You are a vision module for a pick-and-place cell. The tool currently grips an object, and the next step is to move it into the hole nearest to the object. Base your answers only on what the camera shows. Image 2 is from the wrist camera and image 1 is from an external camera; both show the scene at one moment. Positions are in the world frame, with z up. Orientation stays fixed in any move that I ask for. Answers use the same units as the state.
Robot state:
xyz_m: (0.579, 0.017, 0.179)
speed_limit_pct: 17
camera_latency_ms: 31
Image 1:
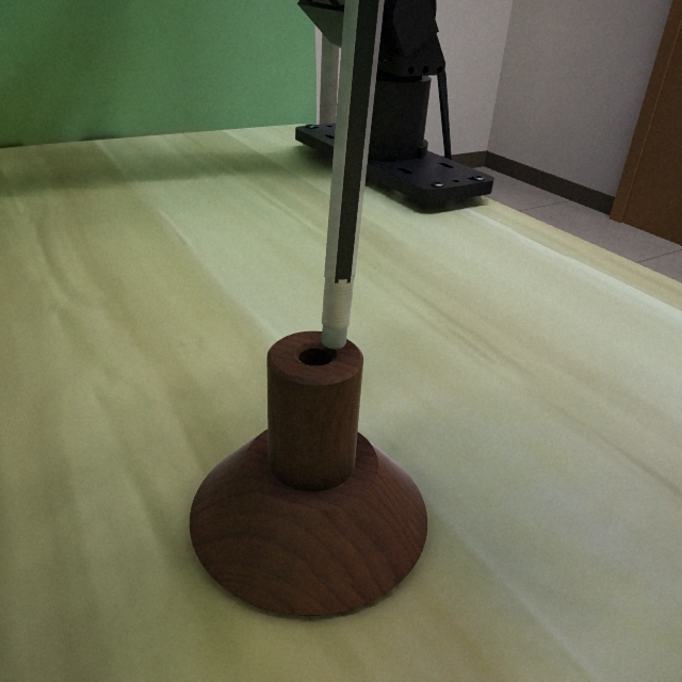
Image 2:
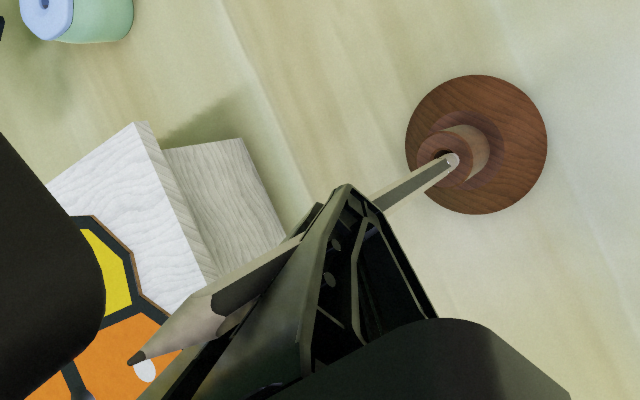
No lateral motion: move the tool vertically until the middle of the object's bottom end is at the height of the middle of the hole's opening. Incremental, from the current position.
(0.000, 0.000, -0.003)
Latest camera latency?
31 ms
